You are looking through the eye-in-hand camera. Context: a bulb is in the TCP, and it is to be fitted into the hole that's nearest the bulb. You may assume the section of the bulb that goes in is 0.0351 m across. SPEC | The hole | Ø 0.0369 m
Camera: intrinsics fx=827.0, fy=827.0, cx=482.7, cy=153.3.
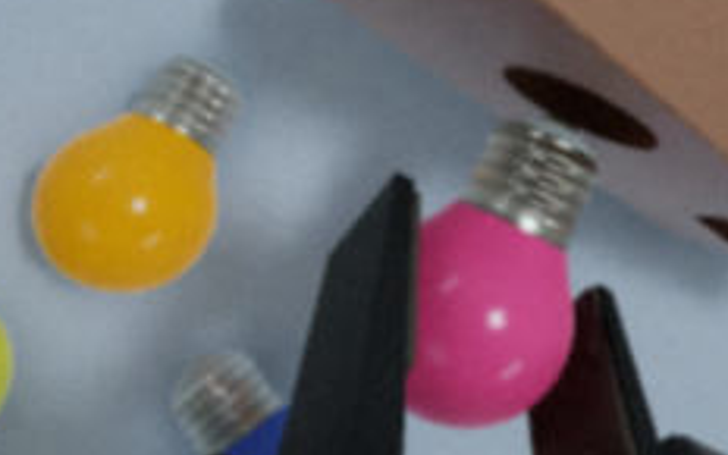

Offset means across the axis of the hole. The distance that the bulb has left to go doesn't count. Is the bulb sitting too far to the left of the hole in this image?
Yes
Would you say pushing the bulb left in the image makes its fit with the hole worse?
Yes
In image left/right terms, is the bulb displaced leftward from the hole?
Yes
